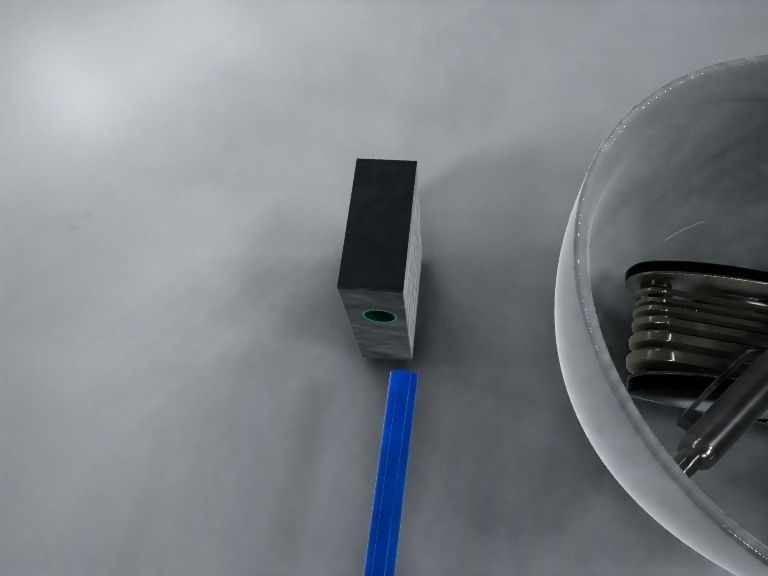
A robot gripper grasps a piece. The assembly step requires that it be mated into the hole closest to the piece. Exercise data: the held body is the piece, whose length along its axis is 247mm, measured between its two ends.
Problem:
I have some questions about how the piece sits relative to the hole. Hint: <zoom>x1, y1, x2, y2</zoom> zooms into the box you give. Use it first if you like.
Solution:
<zoom>320, 270, 530, 480</zoom>
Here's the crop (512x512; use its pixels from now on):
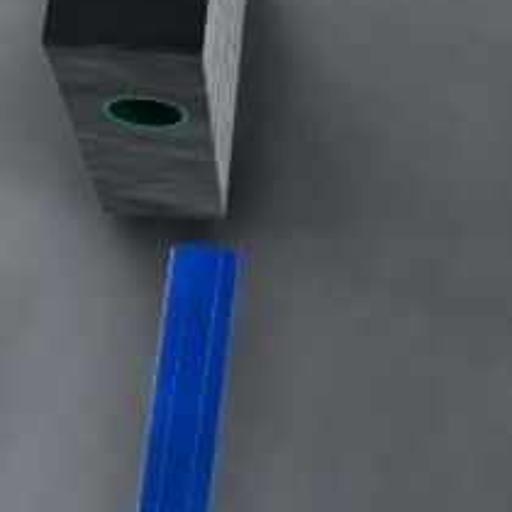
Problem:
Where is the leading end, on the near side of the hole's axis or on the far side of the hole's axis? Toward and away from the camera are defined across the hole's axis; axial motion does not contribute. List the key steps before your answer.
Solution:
Leading end at (205, 253), hole at (145, 112)
Gap along the axis ≈ 15.6 mm
Pushed straight in, it lands at (217, 132)
Its miss has a component of 11.3 px to the far side
Scale that way ≈ 2.93 px/mm
Offset = 11.3 / 2.93 = 3.9 mm
Answer: far side
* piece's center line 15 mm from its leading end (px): (190, 379)
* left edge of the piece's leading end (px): (171, 249)
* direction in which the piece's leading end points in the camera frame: [0.13, -0.91, 0.40]
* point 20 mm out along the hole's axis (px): (126, 272)
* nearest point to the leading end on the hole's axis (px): (130, 236)
